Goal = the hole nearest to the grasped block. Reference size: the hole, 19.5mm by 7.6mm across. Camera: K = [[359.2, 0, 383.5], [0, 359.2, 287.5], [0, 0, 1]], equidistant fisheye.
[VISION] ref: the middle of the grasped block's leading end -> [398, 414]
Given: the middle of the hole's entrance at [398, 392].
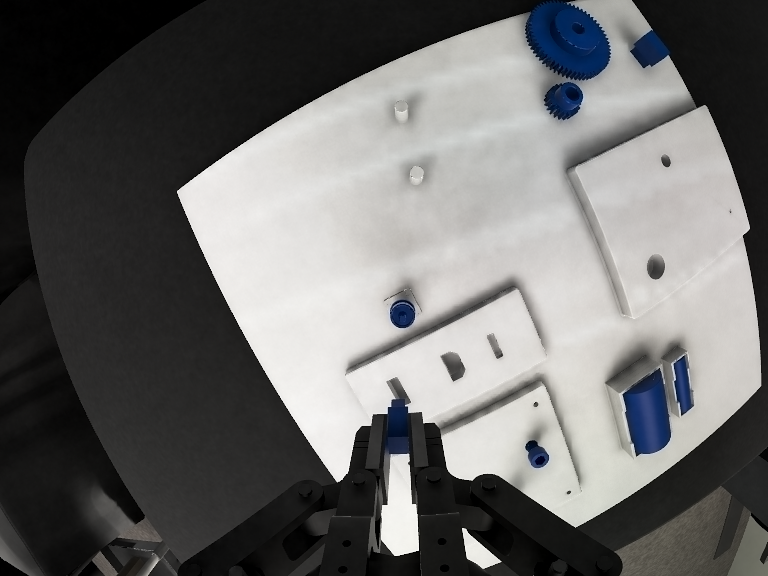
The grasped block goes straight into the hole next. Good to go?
No. Tilt the grasped block's back end 5 degrees nearer to the camera, pivoting on its leading end. Twist it 25 degrees anticlockwise, as seen from its back end. Shift the grasped block 0.6 mm to the left and 6.0 mm further from the camera. Then slide it straight in.
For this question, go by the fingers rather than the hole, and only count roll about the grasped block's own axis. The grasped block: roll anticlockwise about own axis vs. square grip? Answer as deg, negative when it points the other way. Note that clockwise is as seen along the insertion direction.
-1
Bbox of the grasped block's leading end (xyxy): [391, 398, 406, 429]
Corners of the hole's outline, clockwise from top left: [385, 381], [397, 376], [411, 402], [400, 407]
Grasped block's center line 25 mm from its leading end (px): [398, 444]
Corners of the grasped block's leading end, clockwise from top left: [391, 399], [404, 398], [406, 429], [393, 429]
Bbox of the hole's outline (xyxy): [385, 376, 411, 407]
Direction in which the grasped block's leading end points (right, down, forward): [0.04, -0.20, 0.98]
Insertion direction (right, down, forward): [0.06, -0.12, 0.99]
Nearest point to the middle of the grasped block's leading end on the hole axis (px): [397, 425]
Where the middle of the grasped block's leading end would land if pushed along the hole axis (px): [400, 383]
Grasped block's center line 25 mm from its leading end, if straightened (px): [397, 440]
